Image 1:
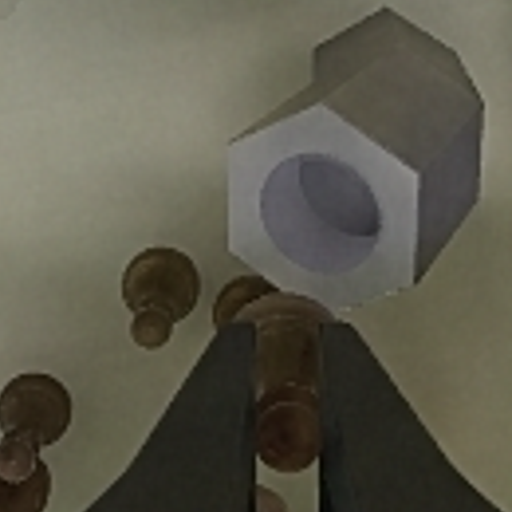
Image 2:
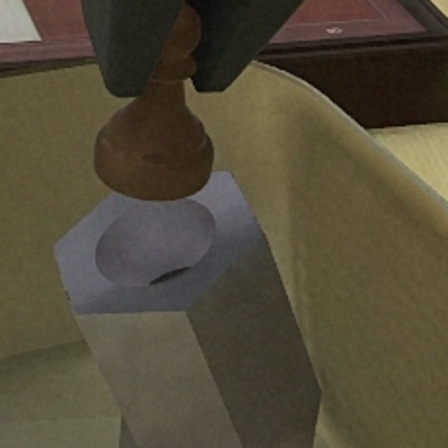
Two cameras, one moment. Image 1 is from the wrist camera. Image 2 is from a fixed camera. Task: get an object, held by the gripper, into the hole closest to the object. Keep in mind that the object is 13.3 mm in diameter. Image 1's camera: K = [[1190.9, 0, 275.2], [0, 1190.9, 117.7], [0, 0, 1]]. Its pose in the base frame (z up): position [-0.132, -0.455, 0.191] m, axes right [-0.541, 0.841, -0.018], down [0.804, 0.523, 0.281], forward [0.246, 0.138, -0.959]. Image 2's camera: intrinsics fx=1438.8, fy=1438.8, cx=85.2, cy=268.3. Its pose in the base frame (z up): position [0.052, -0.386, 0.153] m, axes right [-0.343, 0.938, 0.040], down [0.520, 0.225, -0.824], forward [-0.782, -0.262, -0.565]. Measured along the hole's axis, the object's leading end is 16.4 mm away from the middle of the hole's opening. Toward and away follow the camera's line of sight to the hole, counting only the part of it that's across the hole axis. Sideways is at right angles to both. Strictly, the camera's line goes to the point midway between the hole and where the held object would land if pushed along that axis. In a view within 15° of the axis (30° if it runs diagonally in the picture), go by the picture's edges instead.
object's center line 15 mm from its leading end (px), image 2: [164, 49]
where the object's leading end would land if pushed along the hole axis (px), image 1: [339, 282]
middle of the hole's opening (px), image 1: [319, 214]
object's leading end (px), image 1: [285, 344]
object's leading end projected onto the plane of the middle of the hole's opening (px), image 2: [194, 273]
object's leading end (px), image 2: [151, 169]
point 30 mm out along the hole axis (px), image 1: [205, 325]
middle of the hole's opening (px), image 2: [154, 240]

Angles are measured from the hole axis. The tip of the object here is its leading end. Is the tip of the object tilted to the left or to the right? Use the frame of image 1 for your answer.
The tip is tilted to the left.

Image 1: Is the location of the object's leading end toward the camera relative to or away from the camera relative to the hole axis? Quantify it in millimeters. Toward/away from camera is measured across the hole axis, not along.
away, 5 mm

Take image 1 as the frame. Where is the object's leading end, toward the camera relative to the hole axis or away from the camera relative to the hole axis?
away
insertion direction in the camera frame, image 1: [0.40, -0.29, 0.87]
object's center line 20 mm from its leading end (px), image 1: [285, 453]
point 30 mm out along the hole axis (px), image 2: [71, 44]

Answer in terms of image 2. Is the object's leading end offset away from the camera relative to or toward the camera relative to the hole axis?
toward

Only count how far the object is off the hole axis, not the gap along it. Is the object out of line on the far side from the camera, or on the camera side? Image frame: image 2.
On the camera side, 9 mm.
